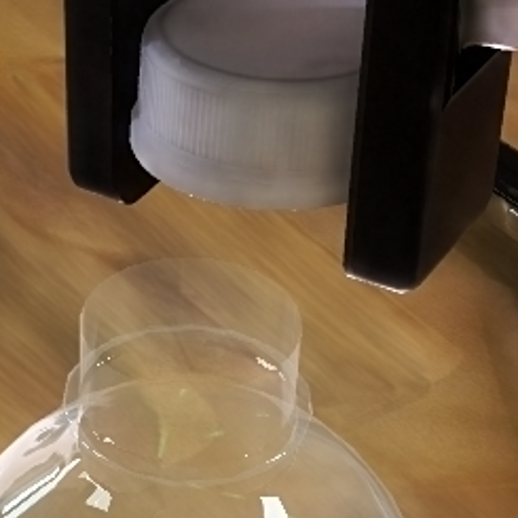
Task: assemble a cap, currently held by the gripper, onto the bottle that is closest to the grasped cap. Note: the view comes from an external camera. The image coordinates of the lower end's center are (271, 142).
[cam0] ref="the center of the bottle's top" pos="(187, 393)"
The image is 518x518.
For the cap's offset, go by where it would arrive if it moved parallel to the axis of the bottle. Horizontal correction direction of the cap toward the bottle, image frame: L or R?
L

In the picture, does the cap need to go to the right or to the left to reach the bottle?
It needs to go to the left.

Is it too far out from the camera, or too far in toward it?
Too far out from the camera, 3.2 mm.

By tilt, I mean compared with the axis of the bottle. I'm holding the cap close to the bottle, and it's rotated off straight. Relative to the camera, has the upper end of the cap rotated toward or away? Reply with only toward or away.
away

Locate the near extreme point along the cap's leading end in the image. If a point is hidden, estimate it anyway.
(268, 211)

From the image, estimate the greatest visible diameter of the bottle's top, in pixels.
251 px

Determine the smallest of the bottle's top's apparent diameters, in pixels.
156 px

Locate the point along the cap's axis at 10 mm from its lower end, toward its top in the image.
(277, 48)

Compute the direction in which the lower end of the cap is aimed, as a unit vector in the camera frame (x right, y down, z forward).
[0.00, 0.77, 0.64]

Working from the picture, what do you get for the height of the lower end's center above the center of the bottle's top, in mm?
30.0 mm

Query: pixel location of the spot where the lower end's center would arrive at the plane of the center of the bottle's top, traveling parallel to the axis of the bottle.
(253, 379)
